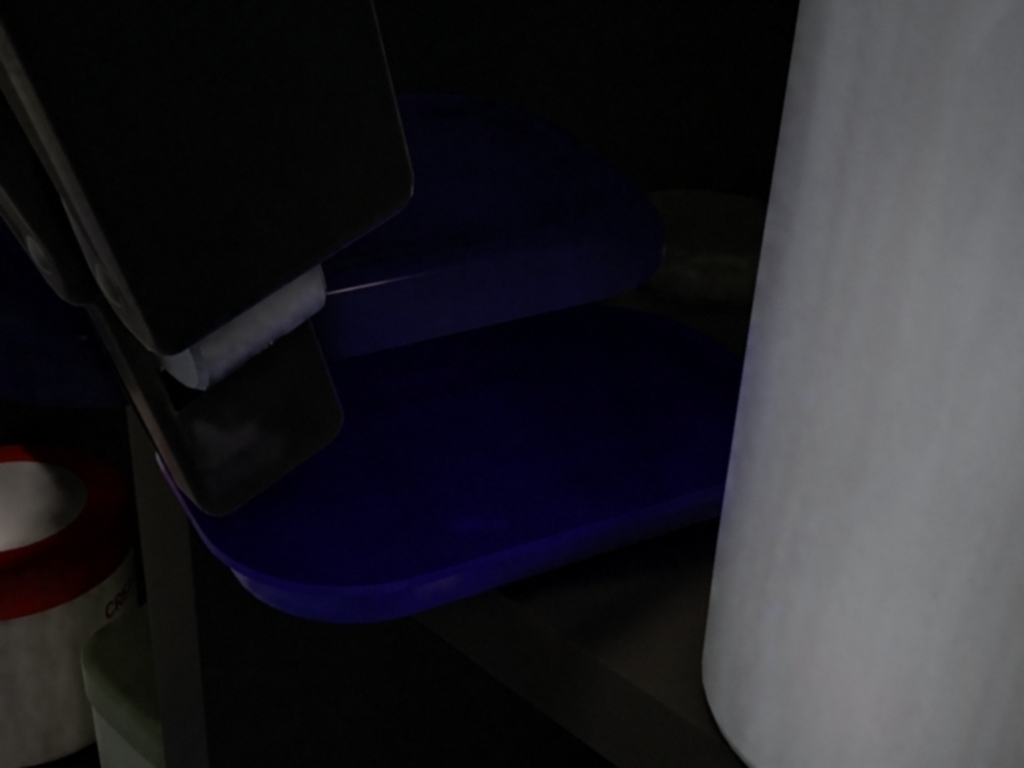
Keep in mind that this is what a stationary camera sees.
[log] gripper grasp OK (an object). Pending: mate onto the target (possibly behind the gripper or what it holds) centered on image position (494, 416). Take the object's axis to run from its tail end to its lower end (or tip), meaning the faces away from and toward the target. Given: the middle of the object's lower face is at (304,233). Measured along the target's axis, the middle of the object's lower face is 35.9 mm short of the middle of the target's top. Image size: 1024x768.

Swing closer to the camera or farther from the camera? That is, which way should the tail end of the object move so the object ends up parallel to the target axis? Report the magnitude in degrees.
Farther, 6°
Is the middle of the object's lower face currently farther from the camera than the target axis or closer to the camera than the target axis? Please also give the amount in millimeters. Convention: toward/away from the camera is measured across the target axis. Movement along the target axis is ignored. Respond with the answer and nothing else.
Closer, 7 mm
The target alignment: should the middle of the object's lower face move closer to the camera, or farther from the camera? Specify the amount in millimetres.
Farther, 7 mm
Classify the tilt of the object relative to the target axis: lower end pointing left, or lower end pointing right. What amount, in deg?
Left, 1°
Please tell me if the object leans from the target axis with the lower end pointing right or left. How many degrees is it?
Left, 1°
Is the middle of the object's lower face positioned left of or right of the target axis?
Left
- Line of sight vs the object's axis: 63°
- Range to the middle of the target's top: 21.0 cm
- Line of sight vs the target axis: 60°
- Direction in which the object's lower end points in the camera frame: [-0.08, 0.83, 0.56]
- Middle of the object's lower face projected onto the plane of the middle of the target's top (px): (310,434)
